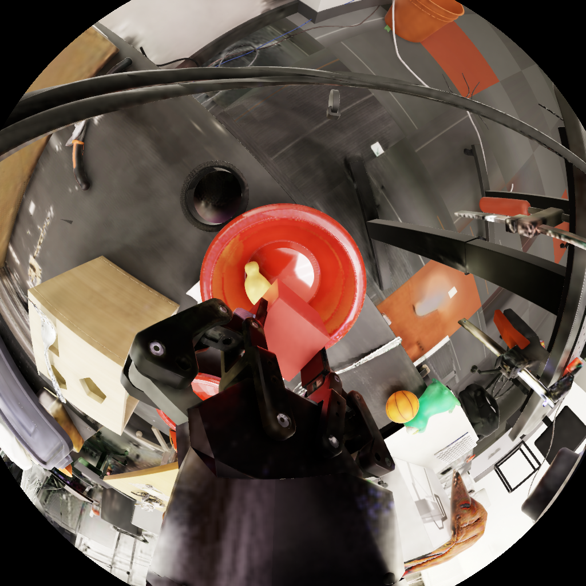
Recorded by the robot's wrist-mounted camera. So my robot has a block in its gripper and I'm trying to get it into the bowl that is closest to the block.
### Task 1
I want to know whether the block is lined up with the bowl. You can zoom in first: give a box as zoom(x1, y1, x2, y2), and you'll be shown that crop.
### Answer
zoom(150, 130, 460, 440)
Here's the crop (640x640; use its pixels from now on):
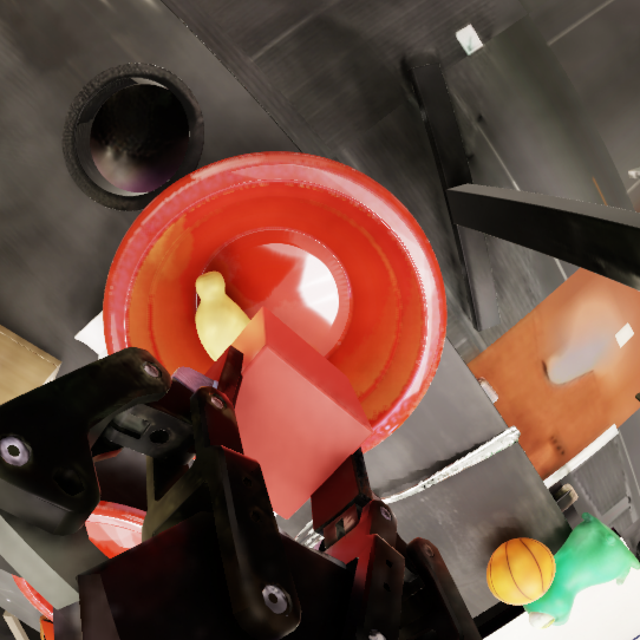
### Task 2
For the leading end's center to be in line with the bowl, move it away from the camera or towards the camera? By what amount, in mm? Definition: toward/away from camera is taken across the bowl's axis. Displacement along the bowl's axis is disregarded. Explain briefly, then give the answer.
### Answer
Leading end at (271, 383), bowl at (275, 339)
Gap along the axis ≈ 37.0 mm
Pushed straight in, it lands at (269, 349)
Its miss has a component of 9.5 px away from the camera
Scale that way ≈ 1.89 px/mm
Offset = 9.5 / 1.89 = 5.0 mm
Answer: 5.0 mm towards
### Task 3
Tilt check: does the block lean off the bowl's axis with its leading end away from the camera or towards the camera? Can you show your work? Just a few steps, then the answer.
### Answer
Leading end at (271, 383)
30 mm back along its center line: (273, 417)
If it were straight, that would be at (274, 420)
The difference has a component of 3.4 px towards the camera
At about 2.34 px/mm, that's 3.4 / 2.34 = 1.5 mm
Its back end leans asin(1.5 / 30) = 3° that way, so its leading end points away from the camera
Answer: Away
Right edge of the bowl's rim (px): (422, 327)
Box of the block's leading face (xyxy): [191, 305, 352, 452]
